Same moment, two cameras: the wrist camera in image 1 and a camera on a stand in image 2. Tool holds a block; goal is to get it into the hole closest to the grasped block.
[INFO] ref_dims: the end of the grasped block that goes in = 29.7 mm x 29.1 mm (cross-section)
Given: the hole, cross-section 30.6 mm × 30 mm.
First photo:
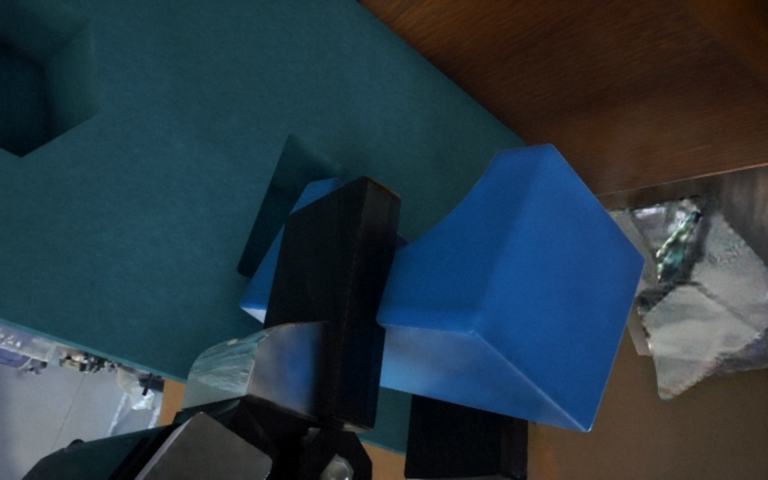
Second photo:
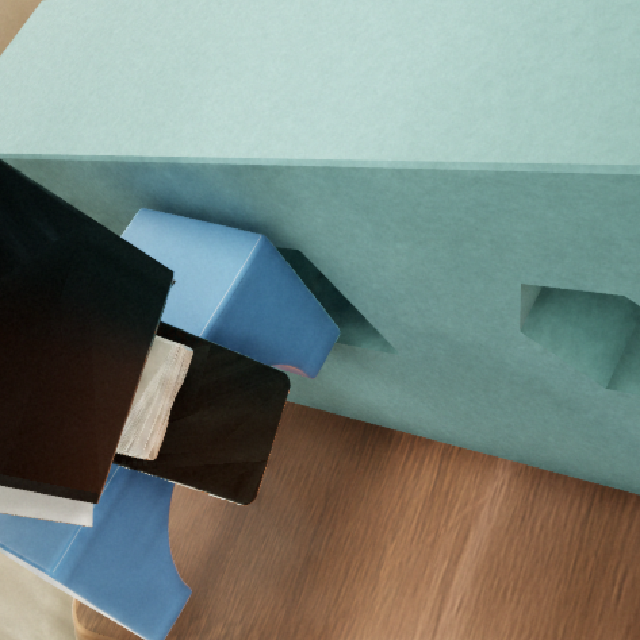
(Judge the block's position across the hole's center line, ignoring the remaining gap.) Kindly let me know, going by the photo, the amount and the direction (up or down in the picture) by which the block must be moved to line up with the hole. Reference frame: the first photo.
Up, 10.1 mm
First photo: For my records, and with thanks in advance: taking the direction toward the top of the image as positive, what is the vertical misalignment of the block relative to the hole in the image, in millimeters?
-10.1 mm
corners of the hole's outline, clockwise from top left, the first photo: (289, 131), (393, 198), (351, 325), (234, 271)
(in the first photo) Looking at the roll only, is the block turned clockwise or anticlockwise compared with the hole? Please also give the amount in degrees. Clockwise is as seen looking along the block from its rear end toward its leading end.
clockwise, 10°
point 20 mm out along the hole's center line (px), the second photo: (234, 391)
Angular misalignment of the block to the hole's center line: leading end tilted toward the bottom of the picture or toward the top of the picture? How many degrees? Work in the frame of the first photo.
0°
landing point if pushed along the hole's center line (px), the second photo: (245, 261)
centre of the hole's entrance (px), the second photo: (291, 295)
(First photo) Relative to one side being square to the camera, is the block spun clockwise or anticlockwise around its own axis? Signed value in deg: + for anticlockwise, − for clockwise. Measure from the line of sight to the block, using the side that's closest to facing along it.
-31
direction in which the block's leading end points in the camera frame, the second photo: [0.50, -0.80, 0.32]
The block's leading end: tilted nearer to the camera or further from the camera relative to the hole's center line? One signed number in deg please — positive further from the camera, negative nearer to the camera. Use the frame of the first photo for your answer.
0
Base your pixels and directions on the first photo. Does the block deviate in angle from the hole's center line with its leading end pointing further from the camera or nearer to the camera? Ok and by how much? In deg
0°
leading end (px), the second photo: (242, 268)
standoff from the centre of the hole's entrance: 1.4 mm
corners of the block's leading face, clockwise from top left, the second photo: (140, 204), (266, 232), (343, 331), (221, 297)
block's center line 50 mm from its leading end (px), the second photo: (86, 523)
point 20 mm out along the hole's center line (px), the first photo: (382, 227)
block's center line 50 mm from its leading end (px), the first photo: (514, 285)
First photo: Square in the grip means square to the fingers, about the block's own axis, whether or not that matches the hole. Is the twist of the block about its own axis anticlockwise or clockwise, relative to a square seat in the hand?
clockwise
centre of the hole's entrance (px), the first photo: (321, 231)
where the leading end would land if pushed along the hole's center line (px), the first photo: (320, 280)
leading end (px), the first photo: (324, 280)
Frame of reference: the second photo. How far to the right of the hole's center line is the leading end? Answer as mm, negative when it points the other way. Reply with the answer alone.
-9.8
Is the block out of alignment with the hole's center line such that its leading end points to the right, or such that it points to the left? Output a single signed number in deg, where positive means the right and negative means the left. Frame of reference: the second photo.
0
